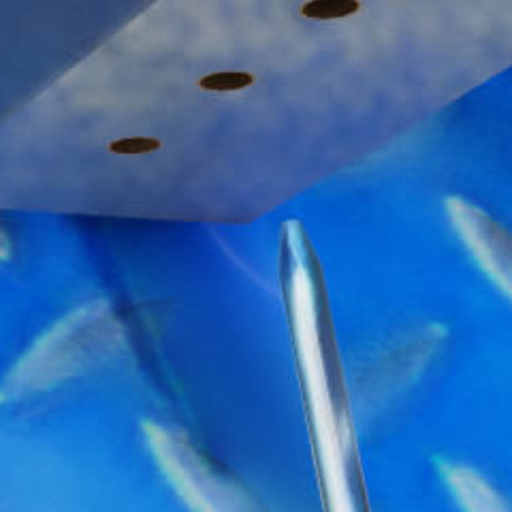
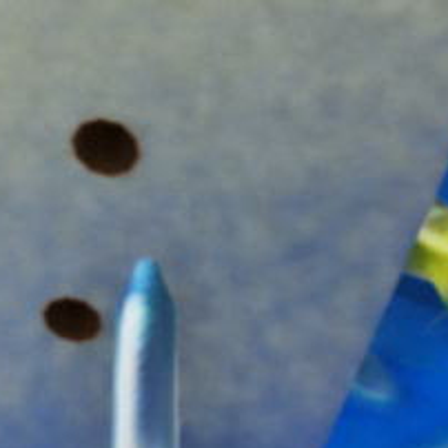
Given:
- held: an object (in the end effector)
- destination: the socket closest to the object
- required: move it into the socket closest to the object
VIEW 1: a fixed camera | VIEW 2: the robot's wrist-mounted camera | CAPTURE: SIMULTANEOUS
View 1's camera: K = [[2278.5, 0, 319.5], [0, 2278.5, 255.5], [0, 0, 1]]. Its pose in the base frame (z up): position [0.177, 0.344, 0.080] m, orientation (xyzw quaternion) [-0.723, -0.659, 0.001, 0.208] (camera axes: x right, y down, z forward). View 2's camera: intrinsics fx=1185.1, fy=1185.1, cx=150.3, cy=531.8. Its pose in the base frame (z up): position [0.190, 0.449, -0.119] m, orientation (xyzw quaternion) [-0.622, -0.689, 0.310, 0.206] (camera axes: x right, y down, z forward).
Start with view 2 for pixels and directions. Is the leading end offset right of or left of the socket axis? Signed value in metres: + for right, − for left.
0.007
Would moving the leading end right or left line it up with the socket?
left
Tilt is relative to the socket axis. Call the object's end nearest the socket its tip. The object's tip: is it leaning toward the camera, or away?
toward
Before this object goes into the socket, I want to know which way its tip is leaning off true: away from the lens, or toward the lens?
Toward the lens
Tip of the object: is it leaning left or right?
Left.
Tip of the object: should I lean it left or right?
Right.
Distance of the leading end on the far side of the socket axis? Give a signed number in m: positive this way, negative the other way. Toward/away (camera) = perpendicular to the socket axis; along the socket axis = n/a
0.000
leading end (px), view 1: x=290, y=220
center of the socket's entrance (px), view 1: x=226, y=81
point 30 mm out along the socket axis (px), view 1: x=255, y=305
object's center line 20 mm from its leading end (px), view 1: x=320, y=374
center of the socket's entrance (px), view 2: x=105, y=147
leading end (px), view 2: x=146, y=265
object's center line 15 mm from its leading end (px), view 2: x=146, y=380
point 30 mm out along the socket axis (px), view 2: x=51, y=314
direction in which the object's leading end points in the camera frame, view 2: [0.00, -0.83, 0.55]
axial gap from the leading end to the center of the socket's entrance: 0.018 m
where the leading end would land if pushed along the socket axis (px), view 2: x=170, y=170
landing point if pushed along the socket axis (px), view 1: x=272, y=88
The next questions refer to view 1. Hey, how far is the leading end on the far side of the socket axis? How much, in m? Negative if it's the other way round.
0.005
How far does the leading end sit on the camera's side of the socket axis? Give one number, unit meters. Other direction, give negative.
-0.005
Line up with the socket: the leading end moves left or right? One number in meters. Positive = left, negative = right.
0.006
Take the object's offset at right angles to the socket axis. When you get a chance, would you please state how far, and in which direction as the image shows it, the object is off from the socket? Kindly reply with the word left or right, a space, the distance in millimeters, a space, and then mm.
right 6 mm
